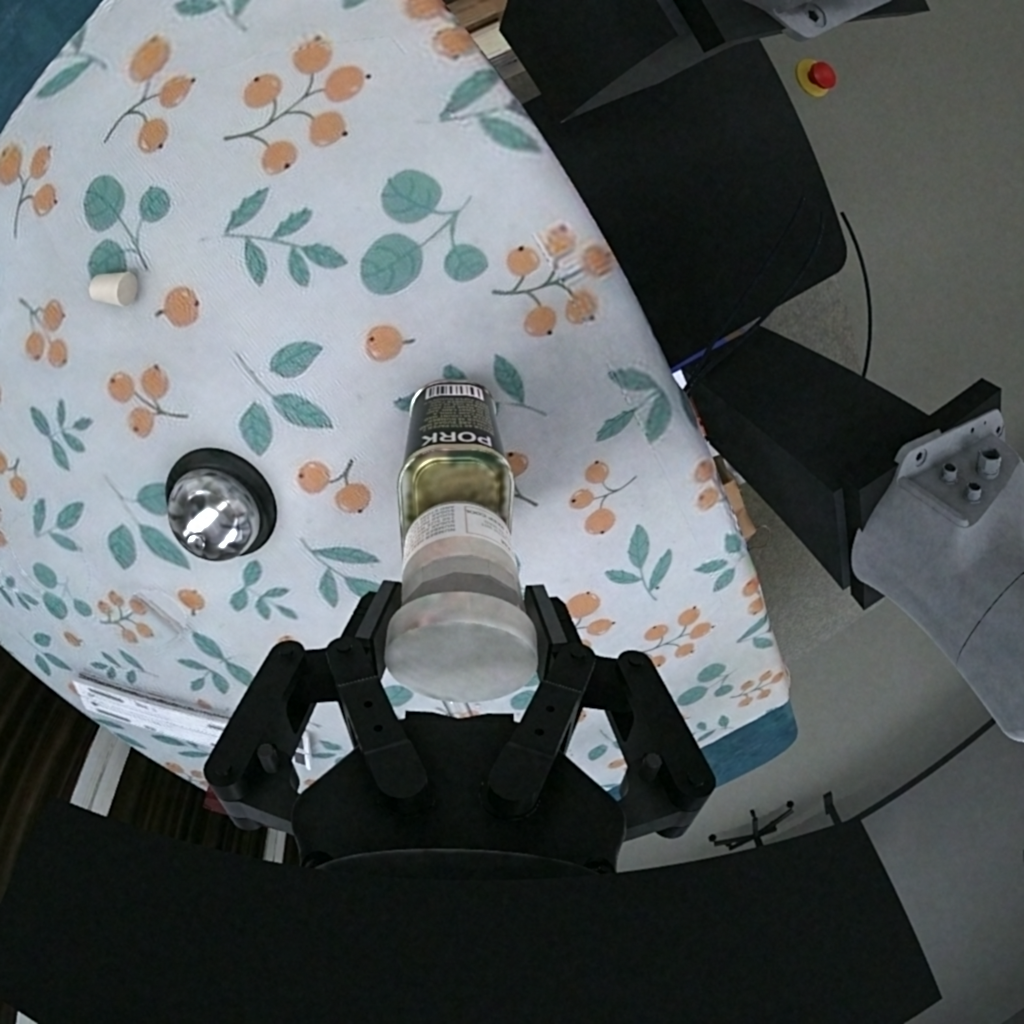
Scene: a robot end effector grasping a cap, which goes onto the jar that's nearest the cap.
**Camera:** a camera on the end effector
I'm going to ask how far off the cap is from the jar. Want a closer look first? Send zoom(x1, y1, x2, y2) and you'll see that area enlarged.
zoom(350, 530, 580, 760)
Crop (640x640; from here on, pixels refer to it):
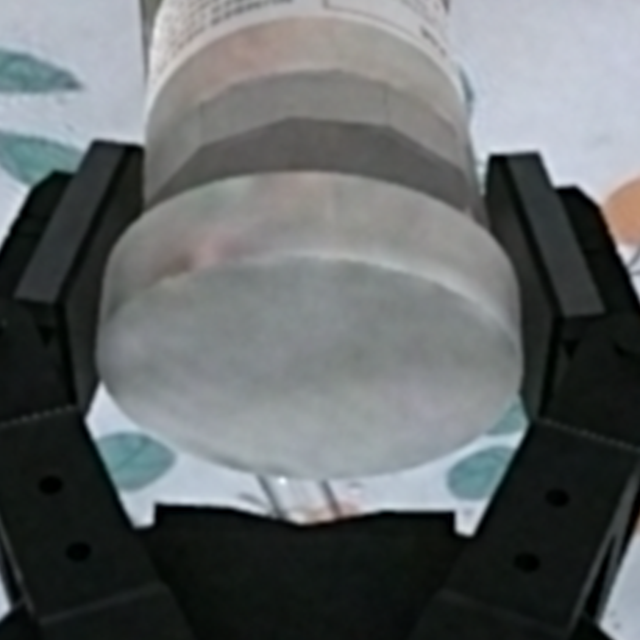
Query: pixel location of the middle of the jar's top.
(313,252)
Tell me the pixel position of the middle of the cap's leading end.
(311,303)
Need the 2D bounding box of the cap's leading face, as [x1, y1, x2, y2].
[105, 170, 518, 408]
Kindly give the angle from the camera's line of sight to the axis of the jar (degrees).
44.9°
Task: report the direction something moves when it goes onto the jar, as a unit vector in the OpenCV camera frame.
[-0.12, -0.54, 0.84]
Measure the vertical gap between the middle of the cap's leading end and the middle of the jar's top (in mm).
9.8 mm
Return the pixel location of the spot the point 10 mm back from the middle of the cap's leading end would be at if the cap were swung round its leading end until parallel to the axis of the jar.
(314,359)
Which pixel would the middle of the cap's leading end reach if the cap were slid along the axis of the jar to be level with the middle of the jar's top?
(307,251)
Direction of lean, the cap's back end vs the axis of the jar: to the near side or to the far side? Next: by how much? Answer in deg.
far side, 8.0°
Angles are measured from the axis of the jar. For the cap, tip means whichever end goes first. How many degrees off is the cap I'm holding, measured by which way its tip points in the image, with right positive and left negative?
4.5°
